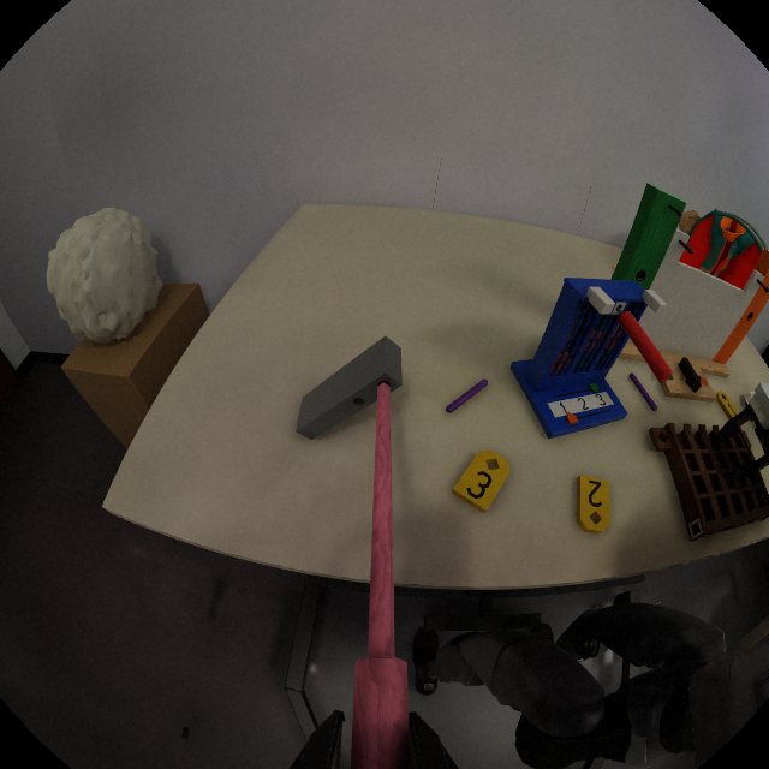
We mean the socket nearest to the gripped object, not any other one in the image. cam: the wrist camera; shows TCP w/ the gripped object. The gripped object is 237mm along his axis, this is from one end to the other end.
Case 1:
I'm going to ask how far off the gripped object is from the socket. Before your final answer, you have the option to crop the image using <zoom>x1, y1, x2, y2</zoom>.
<zoom>320, 350, 450, 480</zoom>
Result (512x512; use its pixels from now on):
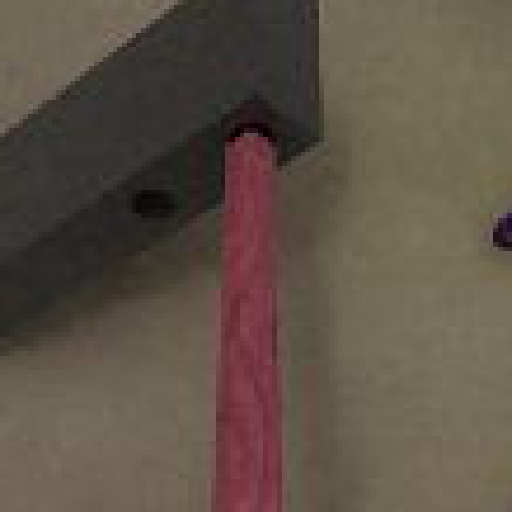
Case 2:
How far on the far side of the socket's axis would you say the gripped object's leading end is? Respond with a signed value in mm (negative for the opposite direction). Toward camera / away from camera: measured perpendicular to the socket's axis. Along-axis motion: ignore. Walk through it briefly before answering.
Leading end at [251, 137], socket at [253, 141]
Gap along the axis ≈ 1.1 mm
Pushed straight in, it lands at [251, 133]
Its miss has a component of 7.5 px towards the camera
Scale that way ≈ 3.42 px/mm
Offset = 7.5 / 3.42 = 2.2 mm
So: -2.2
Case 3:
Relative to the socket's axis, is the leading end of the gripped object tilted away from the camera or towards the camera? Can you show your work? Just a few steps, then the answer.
If it were straight, the gripped object would be seen about 48° from end-on
It's seen about 29° from end-on
Its rear end leans 48 - 29 = 19° towards the camera, so its leading end points away from the camera
So: Away
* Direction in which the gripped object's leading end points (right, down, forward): [0.00, -0.48, 0.88]
